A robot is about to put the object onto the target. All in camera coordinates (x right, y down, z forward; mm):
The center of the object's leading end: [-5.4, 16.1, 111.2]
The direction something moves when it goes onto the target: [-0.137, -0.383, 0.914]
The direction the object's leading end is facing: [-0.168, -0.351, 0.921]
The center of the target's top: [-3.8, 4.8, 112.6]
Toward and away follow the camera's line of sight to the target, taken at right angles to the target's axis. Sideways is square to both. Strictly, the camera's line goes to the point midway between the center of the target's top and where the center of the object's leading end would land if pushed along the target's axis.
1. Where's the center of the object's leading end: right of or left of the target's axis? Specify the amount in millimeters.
left, 4.1 mm
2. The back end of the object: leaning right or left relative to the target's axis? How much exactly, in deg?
right, 2°
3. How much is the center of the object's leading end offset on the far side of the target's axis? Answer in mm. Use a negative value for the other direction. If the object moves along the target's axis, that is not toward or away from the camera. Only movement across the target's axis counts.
9.3
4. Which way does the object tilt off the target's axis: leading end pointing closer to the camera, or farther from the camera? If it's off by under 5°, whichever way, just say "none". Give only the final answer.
none
